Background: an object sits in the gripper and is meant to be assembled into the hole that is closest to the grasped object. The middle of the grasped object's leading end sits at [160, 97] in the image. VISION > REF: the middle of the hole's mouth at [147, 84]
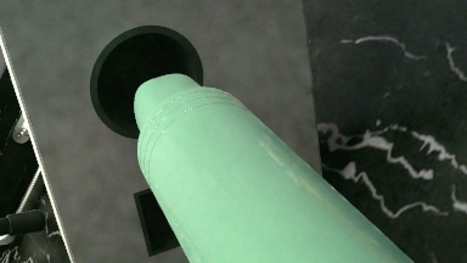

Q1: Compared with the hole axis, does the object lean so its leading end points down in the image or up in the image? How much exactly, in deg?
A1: Up, 1°
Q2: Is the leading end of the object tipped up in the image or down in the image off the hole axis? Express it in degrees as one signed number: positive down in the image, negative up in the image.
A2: -1
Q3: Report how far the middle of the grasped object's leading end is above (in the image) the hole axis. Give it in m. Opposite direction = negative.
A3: 0.0012
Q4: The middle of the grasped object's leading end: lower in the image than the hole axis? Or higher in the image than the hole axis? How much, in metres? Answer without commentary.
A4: Higher, 0.0012 m
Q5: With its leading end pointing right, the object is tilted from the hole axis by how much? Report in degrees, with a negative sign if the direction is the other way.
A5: 2
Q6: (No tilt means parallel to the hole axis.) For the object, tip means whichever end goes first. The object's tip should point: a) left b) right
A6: a
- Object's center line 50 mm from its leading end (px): [213, 166]
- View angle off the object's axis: 25°
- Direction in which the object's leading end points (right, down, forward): [-0.26, -0.42, 0.87]
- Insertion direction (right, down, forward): [-0.29, -0.40, 0.87]
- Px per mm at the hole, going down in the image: 2.9
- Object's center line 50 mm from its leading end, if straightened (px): [220, 161]
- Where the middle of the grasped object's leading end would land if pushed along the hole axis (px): [144, 81]
